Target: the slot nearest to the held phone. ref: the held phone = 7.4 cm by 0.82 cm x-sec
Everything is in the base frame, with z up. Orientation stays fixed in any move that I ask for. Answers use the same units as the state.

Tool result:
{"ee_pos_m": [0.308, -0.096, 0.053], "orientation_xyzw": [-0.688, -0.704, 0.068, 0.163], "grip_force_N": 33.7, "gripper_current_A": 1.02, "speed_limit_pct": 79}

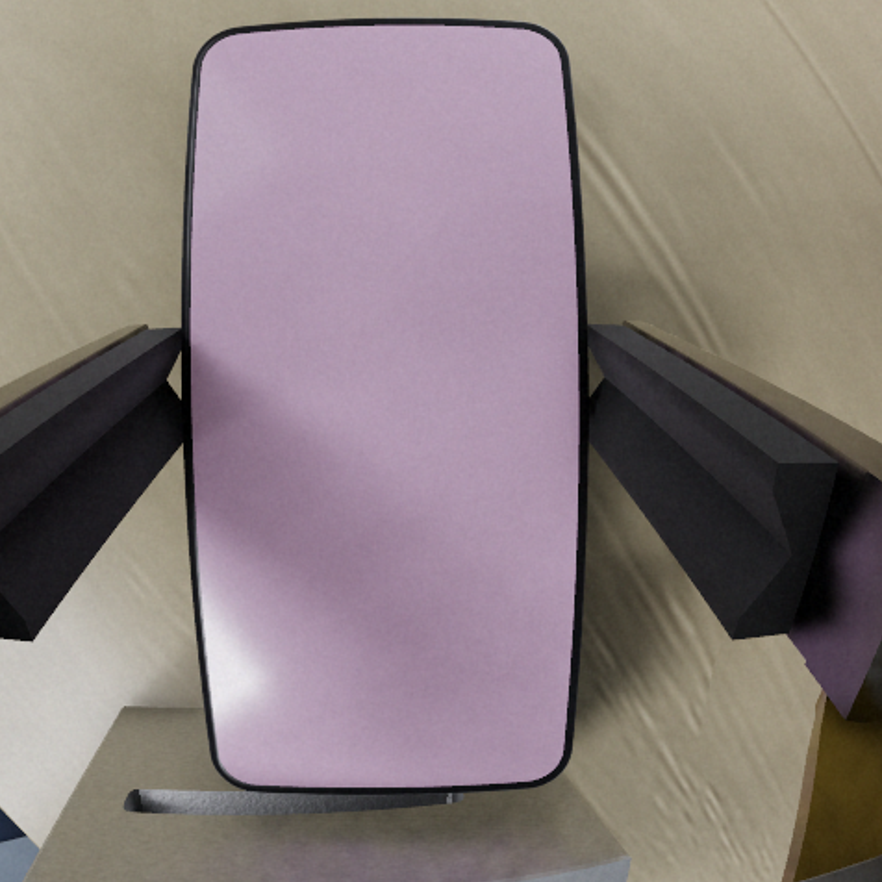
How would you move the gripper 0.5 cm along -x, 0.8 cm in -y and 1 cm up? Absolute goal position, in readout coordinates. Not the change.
[0.303, -0.104, 0.063]
